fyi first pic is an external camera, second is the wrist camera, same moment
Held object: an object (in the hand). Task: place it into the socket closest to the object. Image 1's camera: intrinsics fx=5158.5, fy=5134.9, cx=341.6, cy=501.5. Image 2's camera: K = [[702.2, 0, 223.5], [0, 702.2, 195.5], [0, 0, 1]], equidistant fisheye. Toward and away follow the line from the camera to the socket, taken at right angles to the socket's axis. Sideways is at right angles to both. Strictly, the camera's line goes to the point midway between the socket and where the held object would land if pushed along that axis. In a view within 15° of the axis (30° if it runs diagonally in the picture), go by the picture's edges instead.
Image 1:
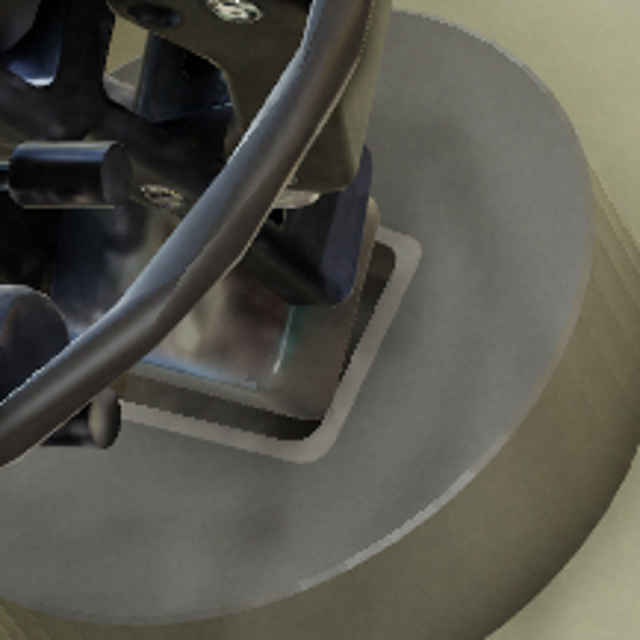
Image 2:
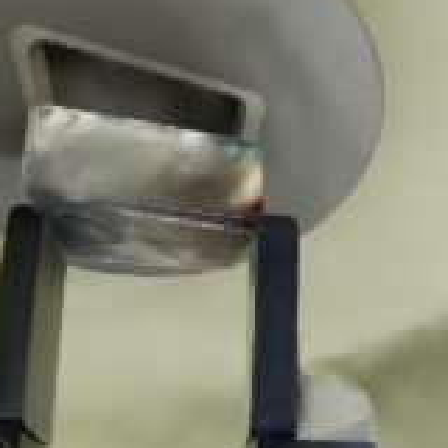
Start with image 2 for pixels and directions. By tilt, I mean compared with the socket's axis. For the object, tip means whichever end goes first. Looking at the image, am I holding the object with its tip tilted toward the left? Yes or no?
Yes
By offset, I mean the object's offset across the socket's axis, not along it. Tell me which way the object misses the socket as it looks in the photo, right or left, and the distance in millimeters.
Right, 3 millimeters
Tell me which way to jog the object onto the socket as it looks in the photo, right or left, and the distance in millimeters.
Left, 3 millimeters
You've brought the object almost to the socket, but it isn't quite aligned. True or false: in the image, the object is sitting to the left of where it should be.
False
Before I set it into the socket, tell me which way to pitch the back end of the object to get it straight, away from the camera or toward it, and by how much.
Toward the camera by 19°
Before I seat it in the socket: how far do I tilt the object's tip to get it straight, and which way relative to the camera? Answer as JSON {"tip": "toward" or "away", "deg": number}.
{"tip": "away", "deg": 19}
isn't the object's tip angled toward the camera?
yes
